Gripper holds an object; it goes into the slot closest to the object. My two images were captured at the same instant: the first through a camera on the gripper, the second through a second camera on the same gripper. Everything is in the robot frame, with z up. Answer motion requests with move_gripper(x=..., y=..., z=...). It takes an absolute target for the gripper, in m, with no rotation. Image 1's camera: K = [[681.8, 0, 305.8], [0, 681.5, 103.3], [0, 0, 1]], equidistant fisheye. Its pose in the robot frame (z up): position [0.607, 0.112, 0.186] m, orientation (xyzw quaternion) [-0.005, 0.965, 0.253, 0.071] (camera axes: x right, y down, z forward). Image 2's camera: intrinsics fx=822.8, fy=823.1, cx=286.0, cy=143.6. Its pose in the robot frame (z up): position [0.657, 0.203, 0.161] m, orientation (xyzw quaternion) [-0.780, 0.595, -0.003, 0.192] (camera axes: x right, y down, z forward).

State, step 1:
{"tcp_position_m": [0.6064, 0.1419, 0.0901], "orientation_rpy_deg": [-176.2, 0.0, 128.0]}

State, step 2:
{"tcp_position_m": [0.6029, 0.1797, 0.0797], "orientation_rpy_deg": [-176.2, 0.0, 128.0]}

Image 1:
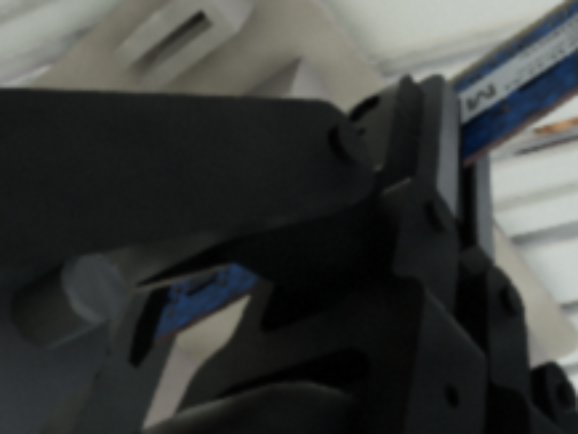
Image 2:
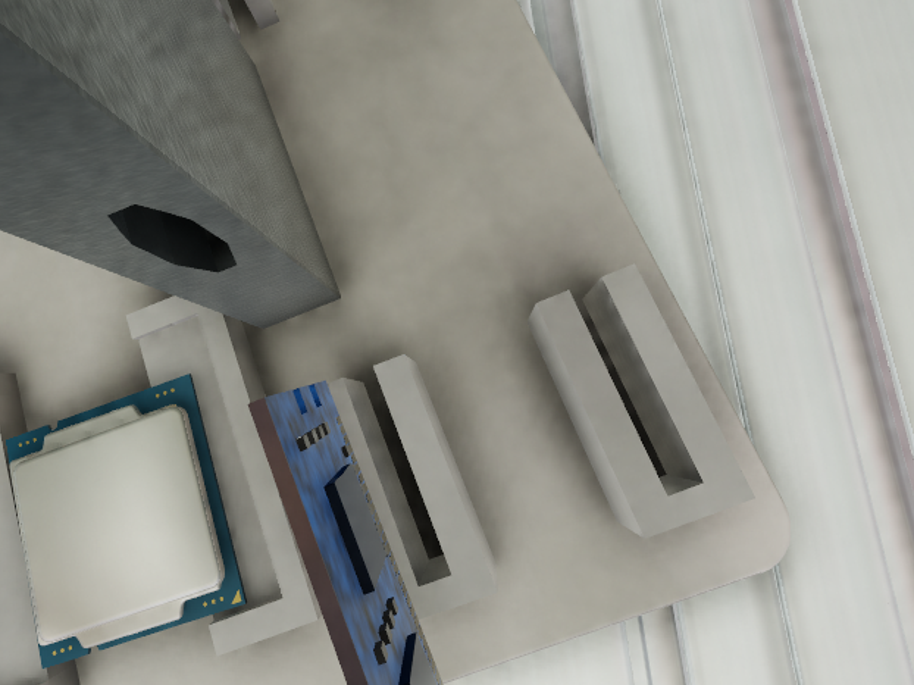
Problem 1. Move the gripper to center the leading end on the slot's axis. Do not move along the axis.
move_gripper(x=0.5977, y=0.1866, z=0.0699)
